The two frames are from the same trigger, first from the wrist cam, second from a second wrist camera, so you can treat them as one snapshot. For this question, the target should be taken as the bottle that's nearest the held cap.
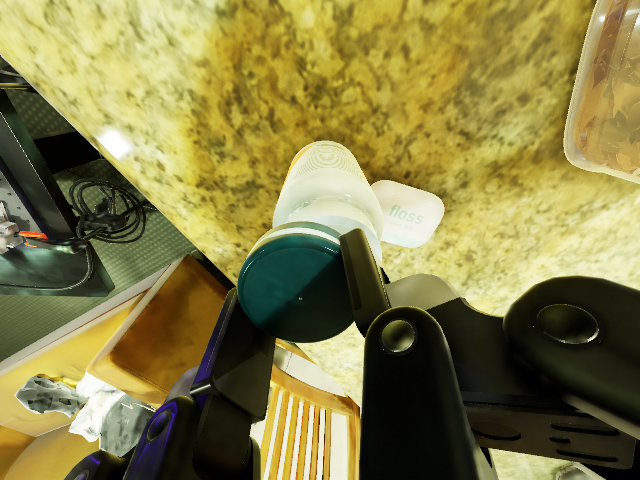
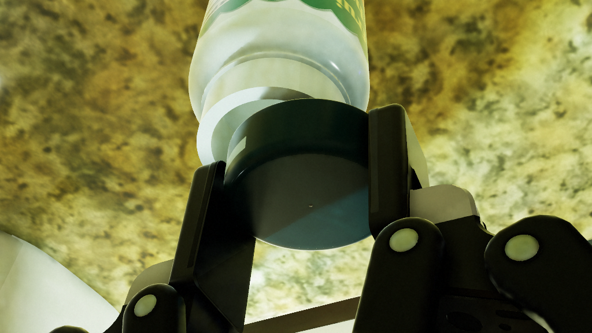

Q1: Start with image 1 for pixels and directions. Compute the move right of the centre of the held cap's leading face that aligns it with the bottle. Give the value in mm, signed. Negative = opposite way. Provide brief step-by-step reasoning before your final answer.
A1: Leading end at (304, 273), bottle at (330, 262)
Gap along the axis ≈ 4.0 mm
Pushed straight on, it lands at (305, 266)
Its miss has a component of 25.2 px left
Scale that way ≈ 2.68 px/mm
Offset = 25.2 / 2.68 = 9.4 mm
=> 9.4
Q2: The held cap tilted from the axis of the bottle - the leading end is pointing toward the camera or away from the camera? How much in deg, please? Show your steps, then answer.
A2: Leading end at (304, 273)
10 mm back along its center line: (301, 289)
If it were straight, that would be at (302, 293)
The difference has a component of 2.9 px toward the camera
At about 2.25 px/mm, that's 2.9 / 2.25 = 1.3 mm
Its tail end leans asin(1.3 / 10) = 7° that way, so its leading end points away from the camera
=> away, 7°
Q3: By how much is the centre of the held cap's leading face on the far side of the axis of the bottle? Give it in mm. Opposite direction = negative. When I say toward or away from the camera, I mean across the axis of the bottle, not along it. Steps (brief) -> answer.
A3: Image 1: leading end at (304, 273), bottle at (330, 262)
Image 2: leading end at (310, 158), bottle at (272, 150)
Let g be the gap along the axis, d the offset away from image 1's camera, and s the offset to the right in image 1
s ≈ -9.4 mm
In image 1 it looks 3.5 mm out along the axis: 0.61 g + 0.79 d + 0.07 s = 3.5
In image 2 it looks 1.1 mm out along the axis: 0.64 g - 0.77 d - 0.02 s = 1.1
Solving: g = 4.0 mm, d = 2.2 mm
=> 2.2
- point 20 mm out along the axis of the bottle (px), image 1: (332, 302)
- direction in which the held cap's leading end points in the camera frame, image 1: [0.03, -0.42, 0.91]
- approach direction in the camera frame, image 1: [0.00, -0.53, 0.85]
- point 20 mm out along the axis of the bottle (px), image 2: (267, 206)
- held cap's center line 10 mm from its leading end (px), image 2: (310, 190)
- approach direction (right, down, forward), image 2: [0.03, -0.66, 0.75]
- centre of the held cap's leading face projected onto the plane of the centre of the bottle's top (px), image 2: (311, 147)
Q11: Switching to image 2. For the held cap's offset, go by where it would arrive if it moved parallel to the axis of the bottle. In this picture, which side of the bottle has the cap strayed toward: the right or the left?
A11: It has strayed toward the right.
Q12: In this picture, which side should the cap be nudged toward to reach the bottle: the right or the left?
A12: It should be nudged toward the left.
